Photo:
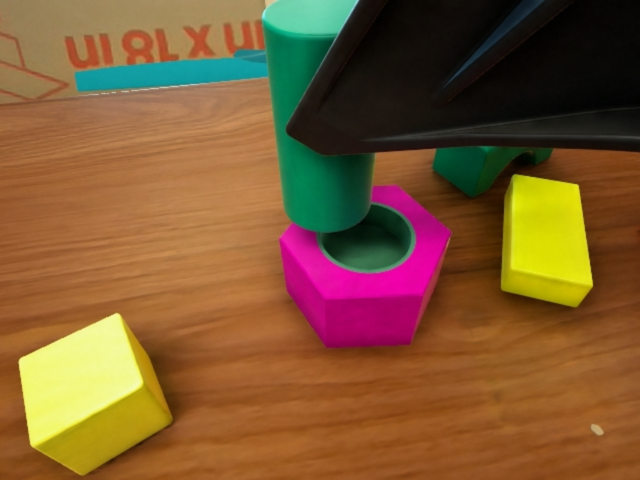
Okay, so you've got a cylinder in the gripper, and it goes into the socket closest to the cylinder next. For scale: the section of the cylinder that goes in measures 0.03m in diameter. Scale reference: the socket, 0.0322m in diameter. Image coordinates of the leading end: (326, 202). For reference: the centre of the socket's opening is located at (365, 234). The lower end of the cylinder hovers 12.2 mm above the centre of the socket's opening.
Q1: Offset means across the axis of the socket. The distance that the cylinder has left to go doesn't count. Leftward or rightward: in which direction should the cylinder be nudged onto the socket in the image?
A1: Rightward

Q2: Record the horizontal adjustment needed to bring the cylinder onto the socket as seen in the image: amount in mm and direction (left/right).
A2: 13.8 mm right

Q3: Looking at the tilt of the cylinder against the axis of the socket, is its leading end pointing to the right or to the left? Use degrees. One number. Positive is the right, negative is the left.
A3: 0

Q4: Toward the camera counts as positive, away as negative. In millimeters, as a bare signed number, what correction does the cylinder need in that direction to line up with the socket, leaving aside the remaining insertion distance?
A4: 3.0

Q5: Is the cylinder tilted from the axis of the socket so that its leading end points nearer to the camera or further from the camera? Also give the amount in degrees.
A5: 0°

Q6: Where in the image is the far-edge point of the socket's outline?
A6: (365, 203)

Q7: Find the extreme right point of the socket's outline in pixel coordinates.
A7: (411, 235)

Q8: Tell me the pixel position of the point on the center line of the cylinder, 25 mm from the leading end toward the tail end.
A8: (325, 139)

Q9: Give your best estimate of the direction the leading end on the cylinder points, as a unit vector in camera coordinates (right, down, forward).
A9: [0.03, 0.67, 0.74]

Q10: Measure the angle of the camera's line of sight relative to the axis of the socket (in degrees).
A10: 44°

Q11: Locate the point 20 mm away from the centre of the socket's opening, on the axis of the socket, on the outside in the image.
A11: (369, 191)

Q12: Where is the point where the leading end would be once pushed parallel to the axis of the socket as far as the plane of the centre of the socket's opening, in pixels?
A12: (327, 227)
